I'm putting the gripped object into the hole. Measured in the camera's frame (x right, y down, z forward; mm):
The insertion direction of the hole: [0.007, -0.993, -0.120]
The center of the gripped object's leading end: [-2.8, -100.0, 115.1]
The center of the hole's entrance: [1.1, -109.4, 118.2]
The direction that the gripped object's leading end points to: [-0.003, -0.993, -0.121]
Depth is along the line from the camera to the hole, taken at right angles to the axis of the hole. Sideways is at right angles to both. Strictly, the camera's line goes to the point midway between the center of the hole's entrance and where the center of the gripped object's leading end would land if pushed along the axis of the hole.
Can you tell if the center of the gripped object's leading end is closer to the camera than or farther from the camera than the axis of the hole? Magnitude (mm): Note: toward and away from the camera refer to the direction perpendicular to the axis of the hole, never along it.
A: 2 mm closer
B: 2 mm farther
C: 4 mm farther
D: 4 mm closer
D

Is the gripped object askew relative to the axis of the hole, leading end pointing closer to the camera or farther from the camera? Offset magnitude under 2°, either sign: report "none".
none

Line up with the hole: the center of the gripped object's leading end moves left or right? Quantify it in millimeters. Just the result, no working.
right, 4 mm
